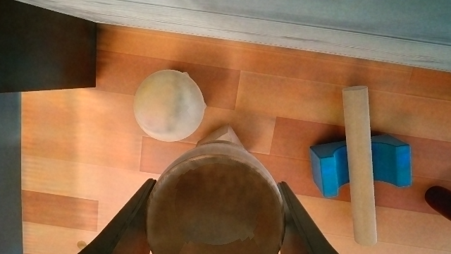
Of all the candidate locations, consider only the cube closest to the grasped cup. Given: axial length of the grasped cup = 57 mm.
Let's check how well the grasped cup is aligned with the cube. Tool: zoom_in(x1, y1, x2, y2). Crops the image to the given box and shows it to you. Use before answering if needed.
zoom_in(110, 54, 310, 254)
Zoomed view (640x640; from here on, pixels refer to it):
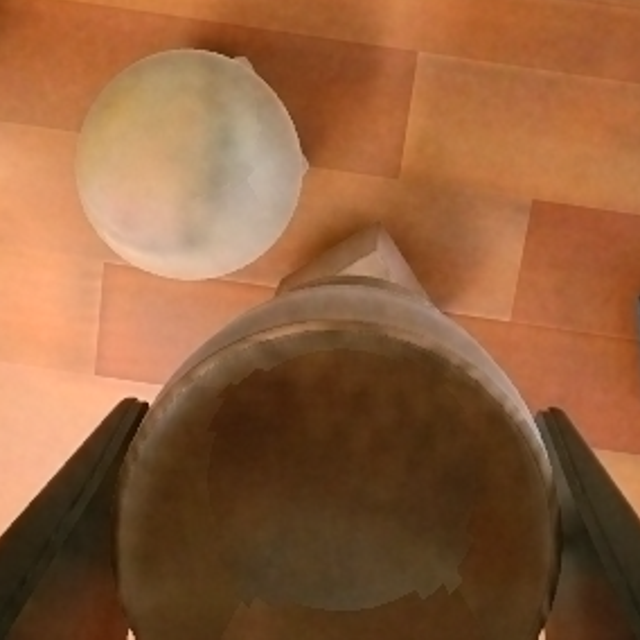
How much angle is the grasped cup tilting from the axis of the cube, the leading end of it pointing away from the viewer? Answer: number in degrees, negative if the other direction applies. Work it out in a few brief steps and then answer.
Leading end at (349, 398)
50 mm back along its center line: (338, 517)
If it were straight, that would be at (326, 575)
The difference has a component of 56.9 px toward the viewer
At about 8.06 px/mm, that's 56.9 / 8.06 = 7.1 mm
Its tail end leans asin(7.1 / 50) = 8° that way, so its leading end points away from the viewer
Final answer: 8
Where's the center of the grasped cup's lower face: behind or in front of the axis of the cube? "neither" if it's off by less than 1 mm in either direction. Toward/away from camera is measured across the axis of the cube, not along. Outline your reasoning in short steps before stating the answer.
Leading end at (349, 398), cube at (355, 341)
Gap along the axis ≈ 41.9 mm
Pushed straight on, it lands at (360, 317)
Its miss has a component of 24.4 px toward the viewer
Scale that way ≈ 4.56 px/mm
Offset = 24.4 / 4.56 = 5.4 mm
Final answer: In front
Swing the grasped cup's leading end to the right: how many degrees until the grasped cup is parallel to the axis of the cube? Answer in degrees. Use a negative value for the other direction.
0
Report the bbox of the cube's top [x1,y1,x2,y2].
[261, 249, 449, 429]
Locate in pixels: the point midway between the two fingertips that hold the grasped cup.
(336, 415)
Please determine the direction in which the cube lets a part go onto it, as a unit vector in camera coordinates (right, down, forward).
[0.03, -0.22, 0.97]
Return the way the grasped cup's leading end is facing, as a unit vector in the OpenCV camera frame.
[0.00, -0.09, 1.00]
